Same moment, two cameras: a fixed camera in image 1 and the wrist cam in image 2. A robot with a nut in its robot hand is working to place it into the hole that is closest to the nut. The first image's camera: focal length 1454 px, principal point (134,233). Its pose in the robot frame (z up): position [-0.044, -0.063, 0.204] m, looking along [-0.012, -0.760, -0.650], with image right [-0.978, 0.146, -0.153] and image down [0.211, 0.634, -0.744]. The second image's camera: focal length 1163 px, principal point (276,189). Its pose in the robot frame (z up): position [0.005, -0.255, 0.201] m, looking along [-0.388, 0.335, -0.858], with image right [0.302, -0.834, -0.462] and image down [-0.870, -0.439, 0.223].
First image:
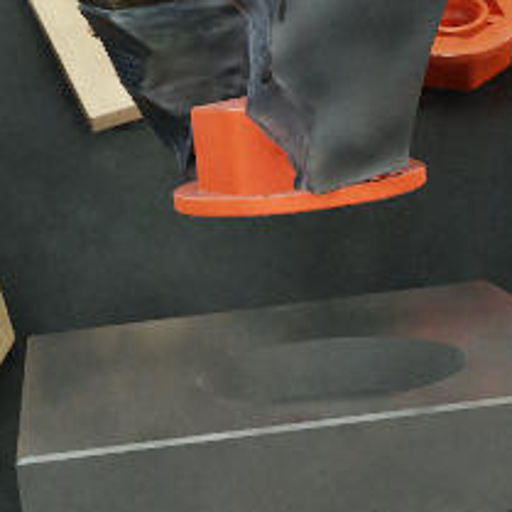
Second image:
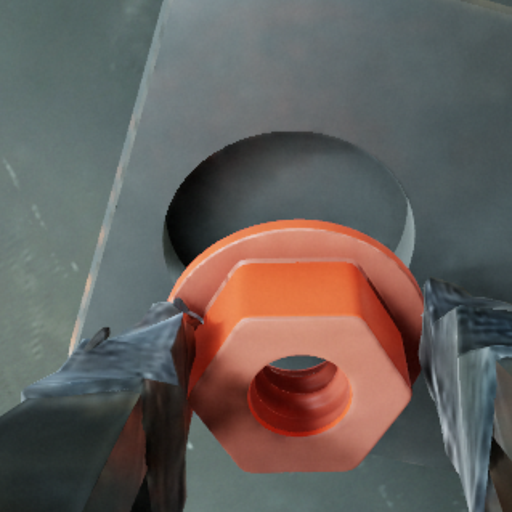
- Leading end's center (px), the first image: (299,196)
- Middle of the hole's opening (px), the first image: (330,367)
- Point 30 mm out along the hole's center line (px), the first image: (310,154)
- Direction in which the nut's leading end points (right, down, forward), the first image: [0.13, 0.98, 0.14]
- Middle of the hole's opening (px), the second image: (289,242)
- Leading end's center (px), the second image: (295,330)
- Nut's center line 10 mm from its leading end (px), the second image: (298,379)
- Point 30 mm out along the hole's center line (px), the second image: (299,371)
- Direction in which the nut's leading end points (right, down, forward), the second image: [-0.03, -0.49, 0.87]
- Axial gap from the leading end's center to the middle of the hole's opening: 24.5 mm
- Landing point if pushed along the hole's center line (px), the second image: (287,229)
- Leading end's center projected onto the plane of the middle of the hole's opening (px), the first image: (316,371)

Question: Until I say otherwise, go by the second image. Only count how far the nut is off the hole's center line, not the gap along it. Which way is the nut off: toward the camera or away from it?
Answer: Toward the camera, 2.4 mm.

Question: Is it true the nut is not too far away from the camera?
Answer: Yes
